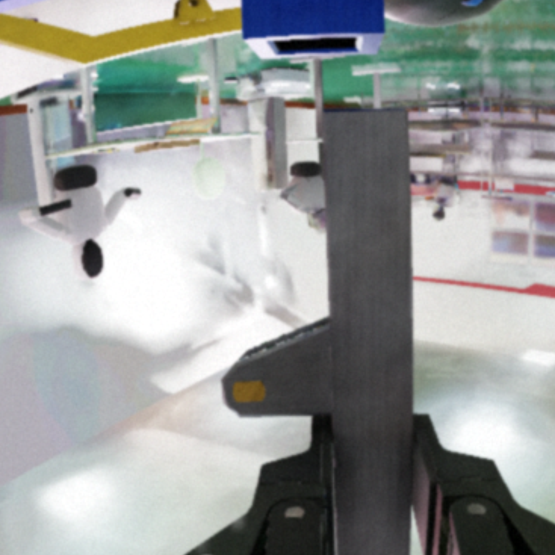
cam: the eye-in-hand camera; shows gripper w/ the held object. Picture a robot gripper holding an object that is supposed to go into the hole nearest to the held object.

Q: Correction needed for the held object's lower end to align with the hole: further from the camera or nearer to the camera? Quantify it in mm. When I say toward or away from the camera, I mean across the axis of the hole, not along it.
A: 4 mm further
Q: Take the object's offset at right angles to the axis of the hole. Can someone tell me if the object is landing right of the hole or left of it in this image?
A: It's landing right of it.
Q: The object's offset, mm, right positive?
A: 11 mm
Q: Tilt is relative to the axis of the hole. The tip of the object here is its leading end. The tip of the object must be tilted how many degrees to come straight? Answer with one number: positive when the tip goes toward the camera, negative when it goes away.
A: +8.6°
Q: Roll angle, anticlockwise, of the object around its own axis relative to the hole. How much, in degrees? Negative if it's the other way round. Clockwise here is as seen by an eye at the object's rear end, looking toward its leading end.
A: -0.6
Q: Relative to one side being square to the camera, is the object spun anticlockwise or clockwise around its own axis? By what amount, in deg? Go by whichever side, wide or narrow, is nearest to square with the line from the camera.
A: 2.8° clockwise
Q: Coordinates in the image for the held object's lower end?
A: (363, 116)
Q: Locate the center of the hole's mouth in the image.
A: (316, 46)
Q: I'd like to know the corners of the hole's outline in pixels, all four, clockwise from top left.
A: (268, 41), (360, 37), (358, 51), (277, 54)
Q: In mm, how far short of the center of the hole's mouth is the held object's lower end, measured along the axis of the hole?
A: 19 mm
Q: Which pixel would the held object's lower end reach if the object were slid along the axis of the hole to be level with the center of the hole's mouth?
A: (360, 42)
